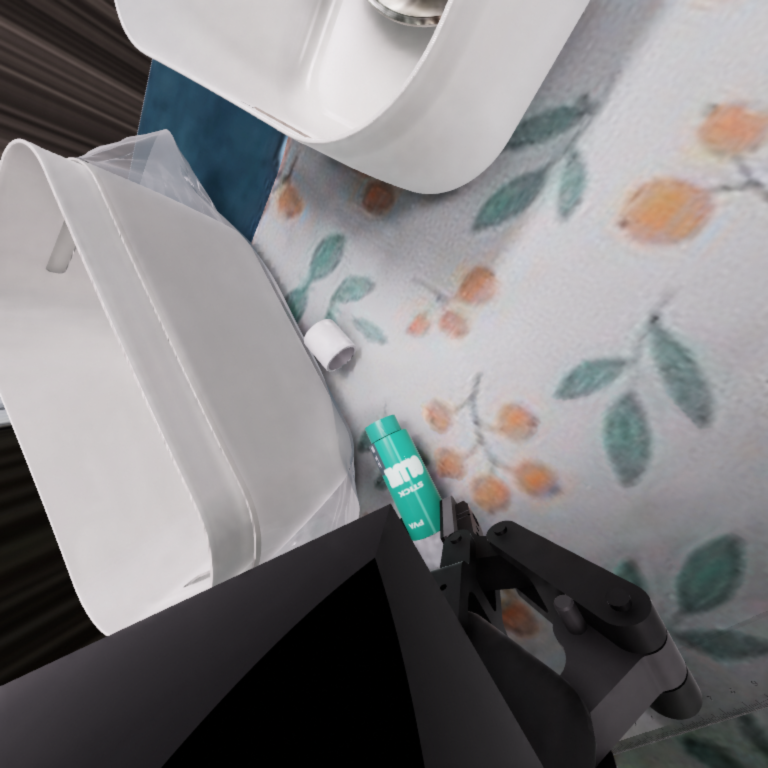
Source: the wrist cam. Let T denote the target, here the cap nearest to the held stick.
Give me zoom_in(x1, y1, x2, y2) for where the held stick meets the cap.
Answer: zoom_in(270, 260, 510, 500)
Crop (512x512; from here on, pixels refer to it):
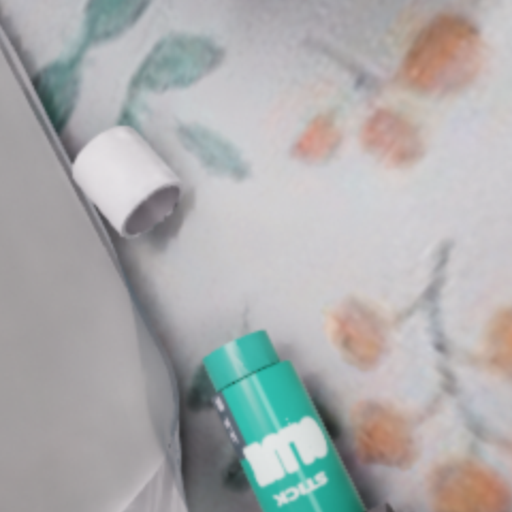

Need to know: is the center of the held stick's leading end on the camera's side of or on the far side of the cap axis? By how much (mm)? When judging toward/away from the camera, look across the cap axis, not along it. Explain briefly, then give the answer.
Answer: Leading end at [234, 345], cap at [153, 210]
Gap along the axis ≈ 48.0 mm
Pushed straight in, it lands at [127, 220]
Its miss has a component of 9.5 px towards the camera
Scale that way ≈ 1.28 px/mm
Offset = 9.5 / 1.28 = 7.4 mm
So: Camera's side, 7.4 mm

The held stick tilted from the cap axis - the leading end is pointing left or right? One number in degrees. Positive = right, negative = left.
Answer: 15

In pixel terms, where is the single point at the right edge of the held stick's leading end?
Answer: [266, 329]

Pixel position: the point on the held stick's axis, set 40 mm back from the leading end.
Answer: [300, 483]

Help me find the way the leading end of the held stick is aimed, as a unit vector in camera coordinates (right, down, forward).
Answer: [-0.43, -0.87, 0.24]

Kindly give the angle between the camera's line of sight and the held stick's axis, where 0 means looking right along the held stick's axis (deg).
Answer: 82°

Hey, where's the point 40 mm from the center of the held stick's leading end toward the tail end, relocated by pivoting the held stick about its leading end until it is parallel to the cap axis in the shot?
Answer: [333, 460]
